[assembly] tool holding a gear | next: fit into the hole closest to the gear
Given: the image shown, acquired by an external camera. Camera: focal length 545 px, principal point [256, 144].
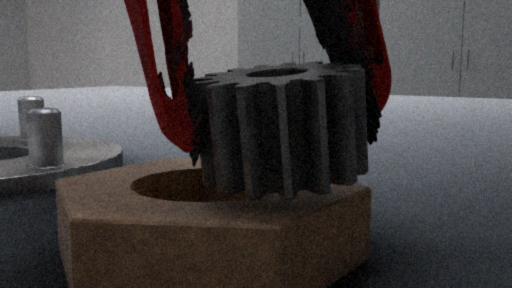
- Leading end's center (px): [284, 171]
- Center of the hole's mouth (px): [208, 182]
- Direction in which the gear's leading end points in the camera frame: [0.09, 0.97, 0.25]
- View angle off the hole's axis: 77°
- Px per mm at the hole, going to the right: 3.6
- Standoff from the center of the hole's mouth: 6 mm
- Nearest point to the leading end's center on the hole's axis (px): [208, 163]
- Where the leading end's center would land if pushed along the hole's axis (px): [284, 192]
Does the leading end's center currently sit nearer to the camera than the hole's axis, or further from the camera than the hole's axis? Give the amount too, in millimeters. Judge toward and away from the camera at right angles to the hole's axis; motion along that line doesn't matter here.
12 mm nearer
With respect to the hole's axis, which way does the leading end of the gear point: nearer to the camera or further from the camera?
Further
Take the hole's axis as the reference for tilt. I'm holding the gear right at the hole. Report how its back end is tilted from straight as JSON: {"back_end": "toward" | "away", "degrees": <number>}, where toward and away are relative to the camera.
{"back_end": "toward", "degrees": 6}
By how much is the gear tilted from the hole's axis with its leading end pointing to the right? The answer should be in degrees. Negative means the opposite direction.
+5
